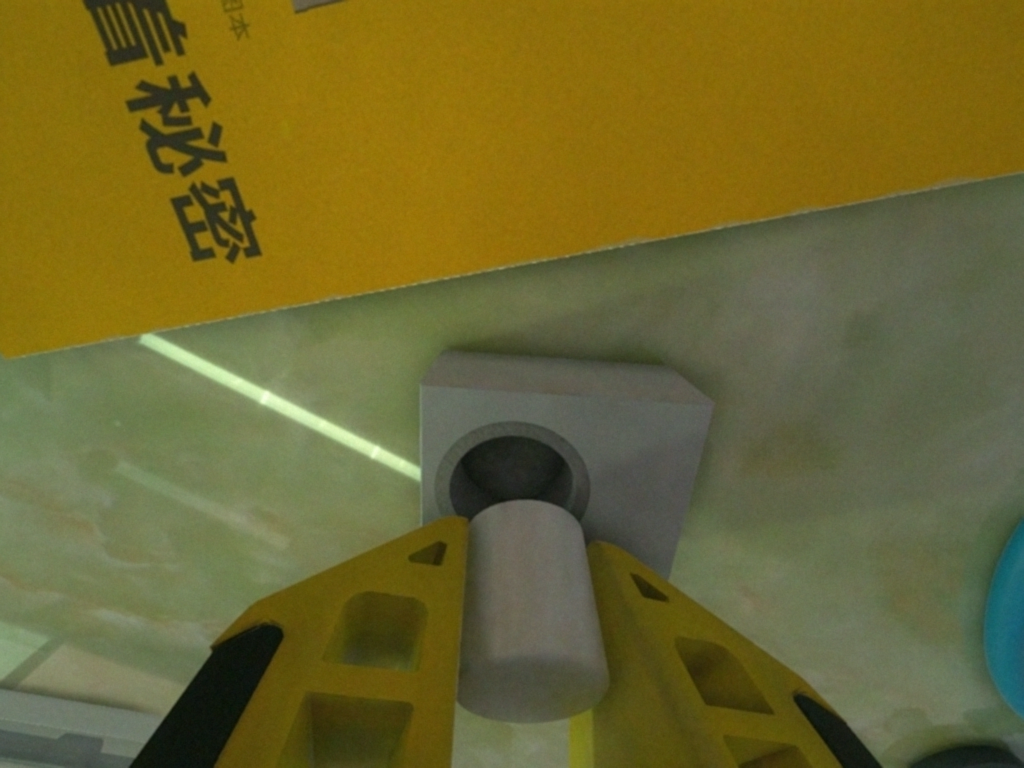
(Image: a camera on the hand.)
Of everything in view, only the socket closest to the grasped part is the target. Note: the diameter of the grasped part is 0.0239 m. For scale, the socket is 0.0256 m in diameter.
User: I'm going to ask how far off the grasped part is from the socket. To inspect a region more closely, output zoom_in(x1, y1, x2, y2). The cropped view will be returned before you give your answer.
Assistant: zoom_in(350, 360, 710, 720)
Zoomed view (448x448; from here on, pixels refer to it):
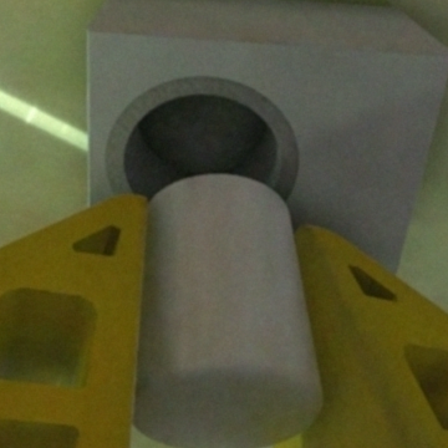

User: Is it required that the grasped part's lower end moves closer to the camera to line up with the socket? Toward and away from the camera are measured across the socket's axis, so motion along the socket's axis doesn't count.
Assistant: yes

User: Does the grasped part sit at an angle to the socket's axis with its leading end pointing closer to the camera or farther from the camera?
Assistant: closer

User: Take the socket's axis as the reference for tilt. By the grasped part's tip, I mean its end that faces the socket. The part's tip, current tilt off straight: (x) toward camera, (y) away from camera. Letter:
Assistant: x
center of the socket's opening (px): (201, 164)
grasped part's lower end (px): (215, 225)
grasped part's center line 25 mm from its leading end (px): (222, 406)
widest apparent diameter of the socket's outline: 157 px
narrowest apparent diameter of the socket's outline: 134 px
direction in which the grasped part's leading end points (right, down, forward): [-0.01, -0.53, 0.85]
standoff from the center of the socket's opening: 3 mm
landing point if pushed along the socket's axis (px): (215, 212)
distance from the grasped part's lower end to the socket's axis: 10 mm
